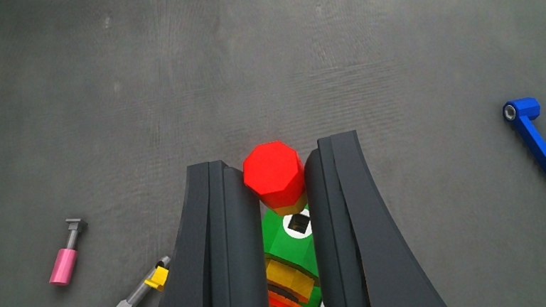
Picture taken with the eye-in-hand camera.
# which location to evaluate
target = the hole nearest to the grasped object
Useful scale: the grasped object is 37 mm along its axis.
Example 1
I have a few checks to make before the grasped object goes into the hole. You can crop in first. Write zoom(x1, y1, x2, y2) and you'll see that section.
zoom(240, 140, 340, 240)
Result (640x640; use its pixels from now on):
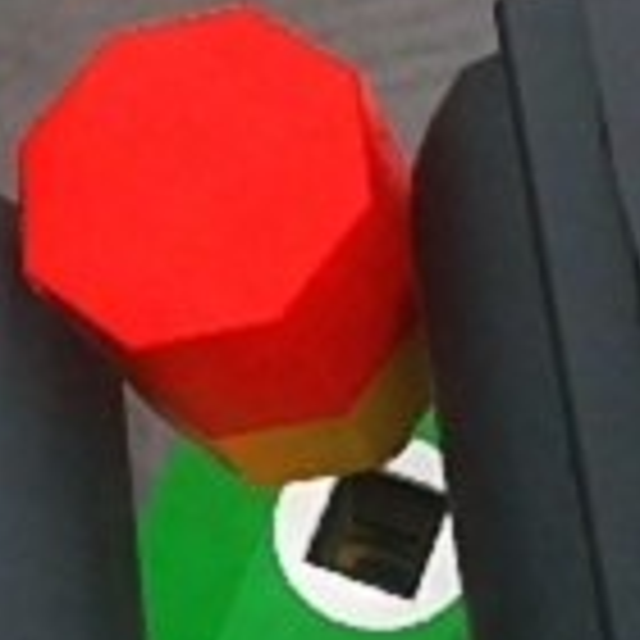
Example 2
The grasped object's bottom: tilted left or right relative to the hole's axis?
Right
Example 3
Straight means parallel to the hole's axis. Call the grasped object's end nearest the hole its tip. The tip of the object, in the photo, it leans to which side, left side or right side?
right
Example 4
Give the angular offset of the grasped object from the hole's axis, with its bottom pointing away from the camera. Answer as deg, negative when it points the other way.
4
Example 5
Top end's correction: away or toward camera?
away
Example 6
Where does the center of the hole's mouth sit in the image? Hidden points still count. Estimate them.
(378, 528)
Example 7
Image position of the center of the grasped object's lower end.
(379, 435)
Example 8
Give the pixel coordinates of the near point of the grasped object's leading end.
(379, 473)
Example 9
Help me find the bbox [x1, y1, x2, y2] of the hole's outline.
[309, 463, 447, 595]
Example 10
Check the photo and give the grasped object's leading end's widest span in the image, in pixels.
80
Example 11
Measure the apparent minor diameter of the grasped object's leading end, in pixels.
74
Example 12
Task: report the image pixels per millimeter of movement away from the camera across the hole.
15.2
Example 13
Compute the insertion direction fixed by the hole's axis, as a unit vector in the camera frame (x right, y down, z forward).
[0.06, 0.52, 0.85]
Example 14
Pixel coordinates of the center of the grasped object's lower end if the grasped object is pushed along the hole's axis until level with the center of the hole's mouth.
(378, 520)
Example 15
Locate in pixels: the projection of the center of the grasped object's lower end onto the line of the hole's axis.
(380, 443)
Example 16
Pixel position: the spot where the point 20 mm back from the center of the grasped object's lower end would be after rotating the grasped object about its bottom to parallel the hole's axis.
(382, 282)
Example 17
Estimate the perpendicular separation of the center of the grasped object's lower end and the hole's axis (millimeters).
0
